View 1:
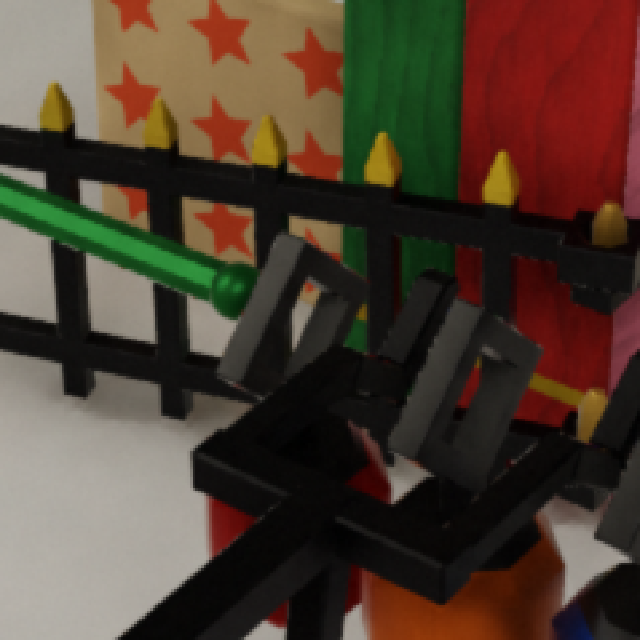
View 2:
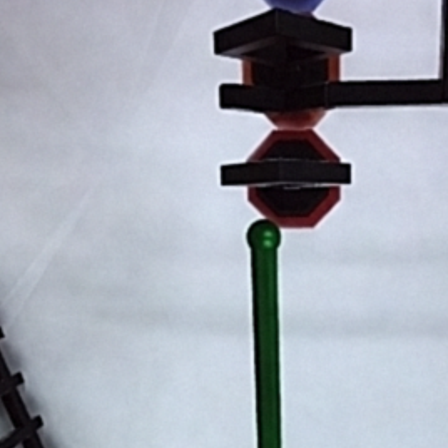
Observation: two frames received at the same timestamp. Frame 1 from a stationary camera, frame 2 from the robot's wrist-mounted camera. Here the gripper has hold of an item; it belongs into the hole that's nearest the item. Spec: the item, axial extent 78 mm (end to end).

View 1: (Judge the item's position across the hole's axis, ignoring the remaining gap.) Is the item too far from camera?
Yes
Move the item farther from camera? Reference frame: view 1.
No
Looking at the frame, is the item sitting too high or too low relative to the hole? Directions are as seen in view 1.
Too high
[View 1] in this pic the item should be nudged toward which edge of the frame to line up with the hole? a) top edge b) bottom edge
b
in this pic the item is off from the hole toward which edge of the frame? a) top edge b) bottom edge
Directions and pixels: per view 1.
a
